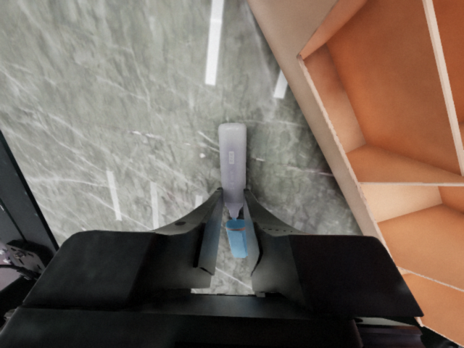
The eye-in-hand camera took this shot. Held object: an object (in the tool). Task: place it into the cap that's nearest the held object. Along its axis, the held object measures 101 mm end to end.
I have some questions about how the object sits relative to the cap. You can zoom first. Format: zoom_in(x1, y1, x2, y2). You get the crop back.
zoom_in(190, 150, 290, 250)
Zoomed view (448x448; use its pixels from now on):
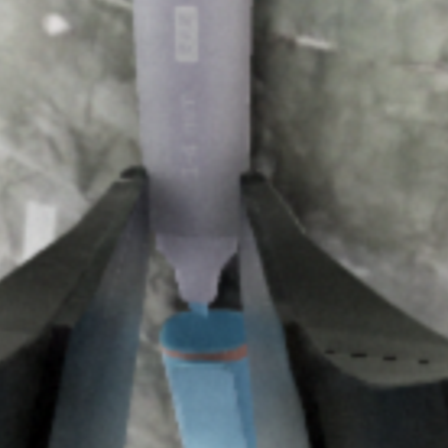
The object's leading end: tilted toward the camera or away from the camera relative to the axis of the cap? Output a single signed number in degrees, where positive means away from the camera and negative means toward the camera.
3
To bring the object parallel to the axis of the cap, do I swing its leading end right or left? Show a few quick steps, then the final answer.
Leading end at [202, 314]
50 mm back along its center line: [199, 132]
If it were straight, that would be at [167, 132]
The difference has a component of 31.0 px right
At about 4.62 px/mm, that's 31.0 / 4.62 = 6.7 mm
Its tail end leans asin(6.7 / 50) = 8° that way, so its leading end points left
=> Right
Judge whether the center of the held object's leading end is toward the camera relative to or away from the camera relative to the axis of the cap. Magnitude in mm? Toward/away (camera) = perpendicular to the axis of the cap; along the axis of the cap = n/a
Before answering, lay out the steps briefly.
Leading end at [202, 314], cap at [205, 330]
Gap along the axis ≈ 5.1 mm
Pushed straight in, it lands at [205, 330]
Its miss has a component of 0.6 px toward the camera
Scale that way ≈ 2.76 px/mm
Offset = 0.6 / 2.76 = 0.2 mm
=> 0.2 mm toward
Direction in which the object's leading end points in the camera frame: [0.02, 0.91, 0.41]
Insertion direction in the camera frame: [0.16, 0.91, 0.38]
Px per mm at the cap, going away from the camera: 2.8
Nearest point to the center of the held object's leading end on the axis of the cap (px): [202, 313]
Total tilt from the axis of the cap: 8°
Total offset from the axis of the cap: 0.2 mm
